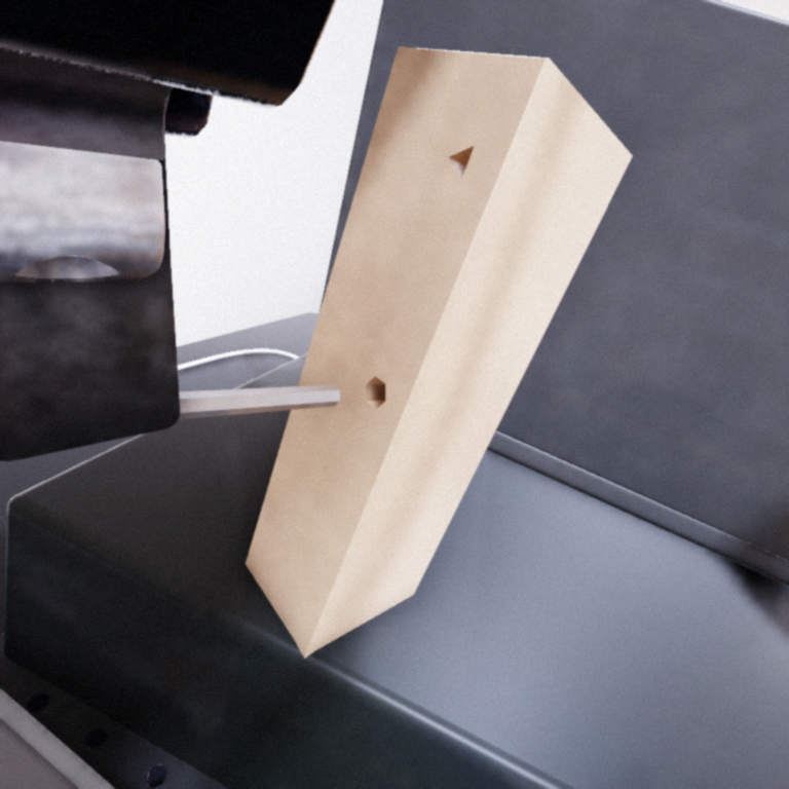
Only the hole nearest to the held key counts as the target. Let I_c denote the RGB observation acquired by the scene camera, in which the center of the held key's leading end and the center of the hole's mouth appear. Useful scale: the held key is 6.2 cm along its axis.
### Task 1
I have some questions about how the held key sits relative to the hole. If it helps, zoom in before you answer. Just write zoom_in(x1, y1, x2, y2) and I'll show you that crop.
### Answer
zoom_in(190, 210, 520, 540)
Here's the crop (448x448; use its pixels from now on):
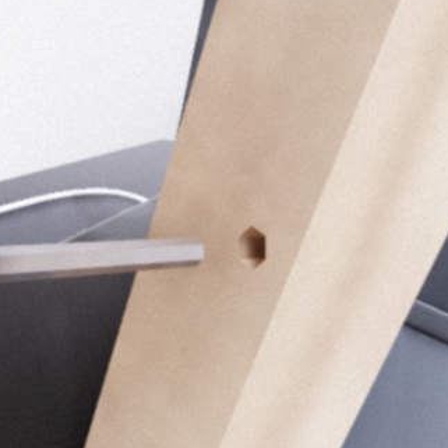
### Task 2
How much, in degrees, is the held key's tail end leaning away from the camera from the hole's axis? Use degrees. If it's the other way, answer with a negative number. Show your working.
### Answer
If it were straight, the held key would be seen about 51° from end-on
It's seen about 56° from end-on
Its tail end leans 56 - 51 = 5° farther from the camera, so its leading end points closer to the camera
=> 5
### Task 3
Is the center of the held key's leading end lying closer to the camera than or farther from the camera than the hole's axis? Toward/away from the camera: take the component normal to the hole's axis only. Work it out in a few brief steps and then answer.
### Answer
Leading end at (196, 251), hole at (251, 248)
Gap along the axis ≈ 15.4 mm
Pushed straight in, it lands at (267, 247)
Its miss has a component of 15.3 px closer to the camera
Scale that way ≈ 4.15 px/mm
Offset = 15.3 / 4.15 = 3.7 mm
=> closer
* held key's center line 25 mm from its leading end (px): (27, 262)
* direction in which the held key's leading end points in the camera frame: [0.75, -0.05, 0.66]
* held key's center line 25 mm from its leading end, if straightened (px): (35, 261)
